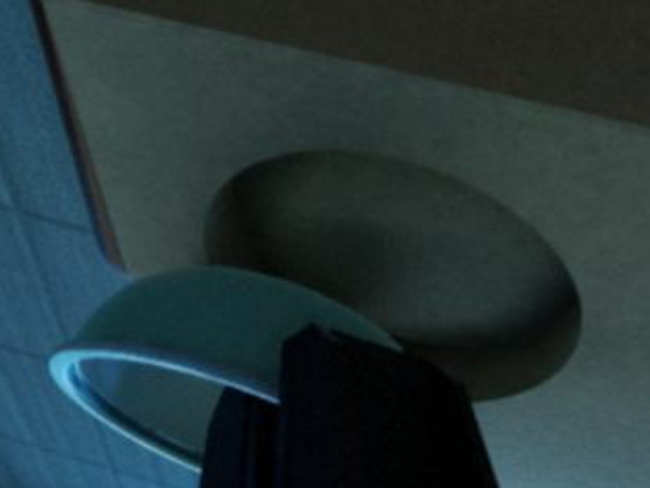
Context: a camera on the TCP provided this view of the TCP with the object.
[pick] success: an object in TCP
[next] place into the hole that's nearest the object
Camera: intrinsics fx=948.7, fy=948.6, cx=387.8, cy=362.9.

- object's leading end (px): [293, 329]
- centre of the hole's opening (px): [386, 295]
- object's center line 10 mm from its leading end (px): [273, 377]
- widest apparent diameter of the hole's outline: 393 px
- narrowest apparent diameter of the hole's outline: 228 px
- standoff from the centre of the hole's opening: 5.4 mm
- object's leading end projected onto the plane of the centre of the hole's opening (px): [302, 306]

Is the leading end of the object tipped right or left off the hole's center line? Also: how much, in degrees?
0 degrees

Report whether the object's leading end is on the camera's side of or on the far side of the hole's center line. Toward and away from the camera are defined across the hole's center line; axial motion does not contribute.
far side

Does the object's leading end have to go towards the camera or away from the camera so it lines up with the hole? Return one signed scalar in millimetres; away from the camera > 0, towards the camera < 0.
-12.9

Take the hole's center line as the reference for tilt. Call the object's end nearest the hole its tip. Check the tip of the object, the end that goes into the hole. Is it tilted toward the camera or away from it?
Toward the camera

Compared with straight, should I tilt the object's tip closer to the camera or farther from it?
Farther from the camera.
